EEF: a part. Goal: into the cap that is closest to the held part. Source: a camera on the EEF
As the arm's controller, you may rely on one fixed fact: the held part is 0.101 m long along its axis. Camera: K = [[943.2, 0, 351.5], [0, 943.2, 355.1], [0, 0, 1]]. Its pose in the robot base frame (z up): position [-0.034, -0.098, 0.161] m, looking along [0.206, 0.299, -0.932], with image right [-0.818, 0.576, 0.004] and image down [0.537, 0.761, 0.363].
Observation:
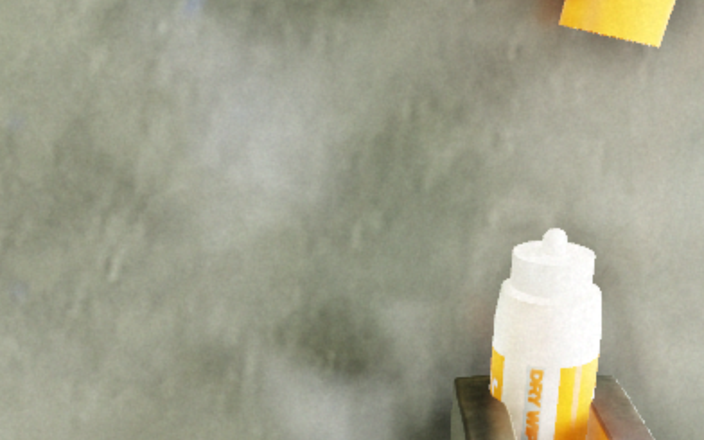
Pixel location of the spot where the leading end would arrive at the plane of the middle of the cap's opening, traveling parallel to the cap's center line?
(613, 36)

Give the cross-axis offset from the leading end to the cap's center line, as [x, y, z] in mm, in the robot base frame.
[-0.9, 0.9, -7.3]

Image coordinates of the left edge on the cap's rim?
(563, 25)

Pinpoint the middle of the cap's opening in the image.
(608, 35)

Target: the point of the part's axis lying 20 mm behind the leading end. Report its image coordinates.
(545, 346)

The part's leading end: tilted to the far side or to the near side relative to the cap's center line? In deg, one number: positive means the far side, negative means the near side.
-6

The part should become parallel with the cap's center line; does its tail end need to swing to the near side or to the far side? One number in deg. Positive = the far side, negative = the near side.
-6

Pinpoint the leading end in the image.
(555, 228)

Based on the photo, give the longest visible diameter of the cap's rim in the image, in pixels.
93 px

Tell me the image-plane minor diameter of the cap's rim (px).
1 px

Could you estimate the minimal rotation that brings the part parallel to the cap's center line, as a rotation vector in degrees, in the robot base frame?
[2, -2, -12]

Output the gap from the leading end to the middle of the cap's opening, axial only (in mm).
29.1 mm

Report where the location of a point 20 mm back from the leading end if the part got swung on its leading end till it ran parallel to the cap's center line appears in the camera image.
(521, 346)

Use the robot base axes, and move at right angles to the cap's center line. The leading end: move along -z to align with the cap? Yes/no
Yes

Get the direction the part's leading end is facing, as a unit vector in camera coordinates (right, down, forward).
[0.00, -0.91, -0.41]

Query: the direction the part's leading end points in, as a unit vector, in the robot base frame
[-0.57, -0.82, 0.05]
